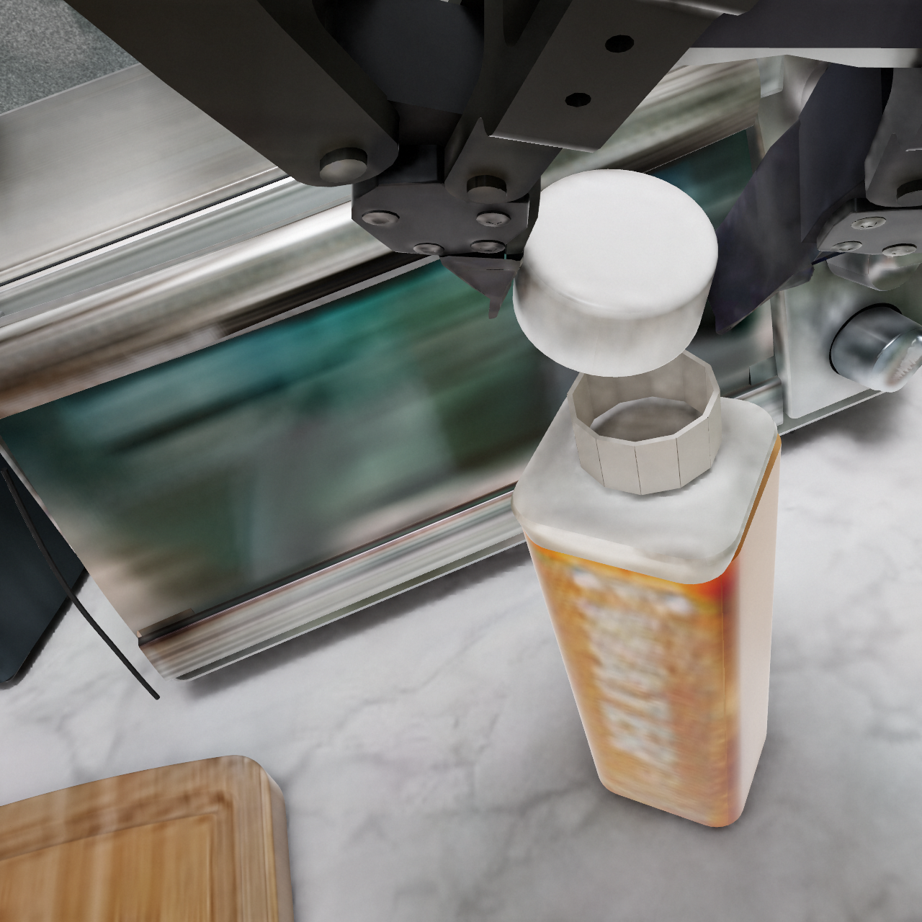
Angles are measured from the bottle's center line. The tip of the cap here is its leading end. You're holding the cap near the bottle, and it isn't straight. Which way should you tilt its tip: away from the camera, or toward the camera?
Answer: toward

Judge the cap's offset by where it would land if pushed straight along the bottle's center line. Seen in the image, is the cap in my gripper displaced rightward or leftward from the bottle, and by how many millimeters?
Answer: Leftward, 5 mm

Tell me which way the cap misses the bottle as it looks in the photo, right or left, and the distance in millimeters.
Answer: Left, 5 millimeters

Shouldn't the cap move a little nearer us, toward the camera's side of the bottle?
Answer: Yes

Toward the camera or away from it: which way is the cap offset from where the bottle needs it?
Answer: Away

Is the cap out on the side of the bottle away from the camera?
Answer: Yes

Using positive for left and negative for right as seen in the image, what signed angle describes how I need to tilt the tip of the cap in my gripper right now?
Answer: -14.1°

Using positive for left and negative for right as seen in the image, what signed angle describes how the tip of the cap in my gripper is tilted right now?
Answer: 14.1°

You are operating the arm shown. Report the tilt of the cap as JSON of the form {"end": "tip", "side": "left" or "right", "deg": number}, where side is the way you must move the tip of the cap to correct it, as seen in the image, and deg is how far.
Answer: {"end": "tip", "side": "right", "deg": 14.1}
